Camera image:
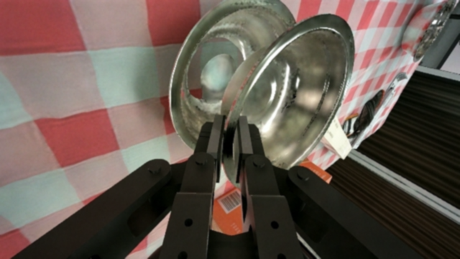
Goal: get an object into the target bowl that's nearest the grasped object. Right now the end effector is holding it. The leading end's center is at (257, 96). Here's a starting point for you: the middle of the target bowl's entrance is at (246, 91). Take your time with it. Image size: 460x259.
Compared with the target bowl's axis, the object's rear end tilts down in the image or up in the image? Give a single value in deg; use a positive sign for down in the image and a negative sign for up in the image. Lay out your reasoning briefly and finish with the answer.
Leading end at (257, 96)
30 mm back along its center line: (283, 110)
If it were straight, that would be at (283, 111)
The difference has a component of 0.2 px up in the image
At about 1.31 px/mm, that's 0.2 / 1.31 = 0.2 mm
Its rear end leans asin(0.2 / 30) = 0° that way
Final answer: 0
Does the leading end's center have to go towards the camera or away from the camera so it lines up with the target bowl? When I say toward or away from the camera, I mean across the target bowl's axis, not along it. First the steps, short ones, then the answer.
Leading end at (257, 96), target bowl at (246, 91)
Gap along the axis ≈ 1.6 mm
Pushed straight in, it lands at (255, 95)
Its miss has a component of 10.4 px away from the camera
Scale that way ≈ 0.75 px/mm
Offset = 10.4 / 0.75 = 13.9 mm
Final answer: towards
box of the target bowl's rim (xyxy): [180, 7, 295, 151]
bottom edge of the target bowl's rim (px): (213, 151)
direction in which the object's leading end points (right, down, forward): [-0.59, -0.48, 0.65]
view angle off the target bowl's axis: 48°
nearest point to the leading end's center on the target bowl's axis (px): (247, 91)
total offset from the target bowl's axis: 13.8 mm
